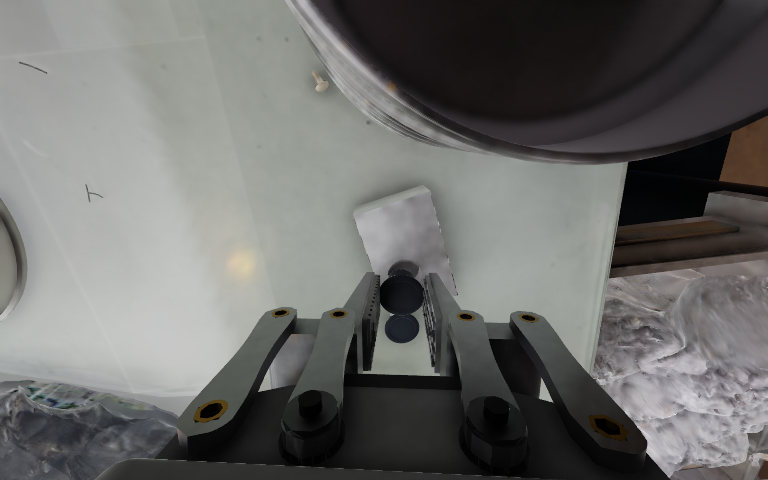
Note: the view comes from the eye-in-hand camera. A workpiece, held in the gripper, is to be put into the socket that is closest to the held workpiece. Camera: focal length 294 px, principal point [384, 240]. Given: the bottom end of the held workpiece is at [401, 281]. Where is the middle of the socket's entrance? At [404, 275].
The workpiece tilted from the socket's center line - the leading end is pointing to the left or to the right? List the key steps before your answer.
Leading end at [401, 281]
10 mm back along its center line: [401, 289]
If it were straight, that would be at [403, 289]
The difference has a component of 2.0 px to the left
At about 1.79 px/mm, that's 2.0 / 1.79 = 1.1 mm
Its rear end leans asin(1.1 / 10) = 6° that way, so its leading end points to the right
Answer: right
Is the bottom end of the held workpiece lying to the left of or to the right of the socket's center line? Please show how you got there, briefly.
Leading end at [401, 281], socket at [404, 275]
Gap along the axis ≈ 11.4 mm
Pushed straight in, it lands at [399, 272]
Its miss has a component of 4.7 px to the left
Scale that way ≈ 1.59 px/mm
Offset = 4.7 / 1.59 = 3.0 mm
Answer: left
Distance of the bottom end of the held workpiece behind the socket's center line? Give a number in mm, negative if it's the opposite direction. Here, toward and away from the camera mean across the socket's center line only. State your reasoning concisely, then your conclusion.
Leading end at [401, 281], socket at [404, 275]
Gap along the axis ≈ 11.4 mm
Pushed straight in, it lands at [399, 272]
Its miss has a component of 4.0 px toward the viewer
Scale that way ≈ 1.43 px/mm
Offset = 4.0 / 1.43 = 2.8 mm
Answer: -2.8
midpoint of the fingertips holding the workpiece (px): [401, 295]
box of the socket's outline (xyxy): [387, 259, 421, 290]
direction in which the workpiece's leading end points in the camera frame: [0.05, -0.36, 0.93]
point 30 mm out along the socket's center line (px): [411, 300]
